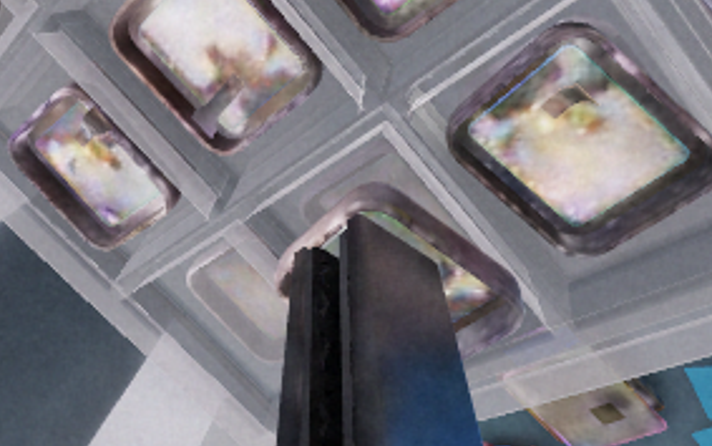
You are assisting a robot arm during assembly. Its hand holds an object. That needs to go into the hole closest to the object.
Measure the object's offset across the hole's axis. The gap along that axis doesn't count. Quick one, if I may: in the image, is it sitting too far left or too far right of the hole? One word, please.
right
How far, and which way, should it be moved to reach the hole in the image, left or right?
1.9 mm left
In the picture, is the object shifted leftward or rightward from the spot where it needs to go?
It's shifted rightward.
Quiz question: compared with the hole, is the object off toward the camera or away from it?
Toward it
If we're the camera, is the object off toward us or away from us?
toward us
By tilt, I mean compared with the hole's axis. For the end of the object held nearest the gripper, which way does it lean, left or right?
right
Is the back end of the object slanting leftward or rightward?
It slants rightward.
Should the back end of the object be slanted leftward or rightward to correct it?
It should be slanted leftward.
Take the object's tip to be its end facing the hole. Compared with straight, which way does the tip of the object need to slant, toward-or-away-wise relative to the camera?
Away from the camera
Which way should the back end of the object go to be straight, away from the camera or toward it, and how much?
Toward the camera, 5.0 degrees.
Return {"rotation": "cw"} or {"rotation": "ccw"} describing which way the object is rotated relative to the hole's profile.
{"rotation": "ccw"}
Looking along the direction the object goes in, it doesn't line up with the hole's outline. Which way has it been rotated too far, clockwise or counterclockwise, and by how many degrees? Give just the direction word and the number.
counterclockwise 10.6
